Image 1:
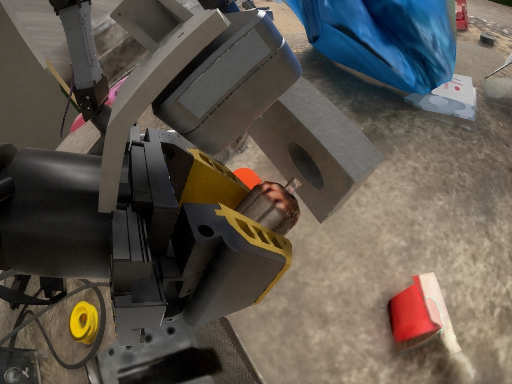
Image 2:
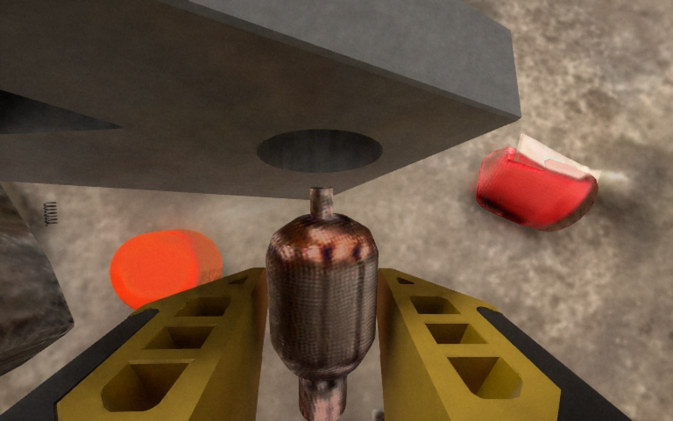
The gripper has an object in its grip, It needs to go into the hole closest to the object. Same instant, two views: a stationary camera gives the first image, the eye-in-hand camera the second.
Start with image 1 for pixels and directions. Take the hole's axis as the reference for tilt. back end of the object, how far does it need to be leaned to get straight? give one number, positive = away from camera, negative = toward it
-16.2°
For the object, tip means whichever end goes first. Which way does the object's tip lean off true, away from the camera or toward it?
Toward
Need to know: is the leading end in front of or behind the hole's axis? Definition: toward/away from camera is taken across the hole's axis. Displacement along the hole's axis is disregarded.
behind
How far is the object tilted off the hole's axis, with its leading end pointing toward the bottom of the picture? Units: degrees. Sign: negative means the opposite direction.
-12.0
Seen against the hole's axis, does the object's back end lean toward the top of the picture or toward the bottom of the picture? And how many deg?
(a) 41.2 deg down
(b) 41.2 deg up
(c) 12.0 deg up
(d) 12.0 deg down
d
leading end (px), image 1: [298, 180]
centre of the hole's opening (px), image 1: [305, 165]
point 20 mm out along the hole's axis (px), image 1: [277, 185]
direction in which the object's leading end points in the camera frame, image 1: [0.66, -0.73, -0.19]
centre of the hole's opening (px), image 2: [320, 156]
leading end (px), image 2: [321, 187]
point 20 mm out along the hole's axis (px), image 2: [321, 228]
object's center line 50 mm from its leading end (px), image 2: [322, 335]
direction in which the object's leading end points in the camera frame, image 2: [0.01, -0.98, -0.21]
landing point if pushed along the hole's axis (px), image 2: [321, 163]
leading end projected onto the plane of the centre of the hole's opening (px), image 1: [307, 173]
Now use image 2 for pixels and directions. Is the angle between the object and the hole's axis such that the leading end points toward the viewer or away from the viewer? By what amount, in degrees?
toward, 20.0 deg
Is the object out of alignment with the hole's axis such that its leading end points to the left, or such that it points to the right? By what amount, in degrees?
right, 0.8 deg
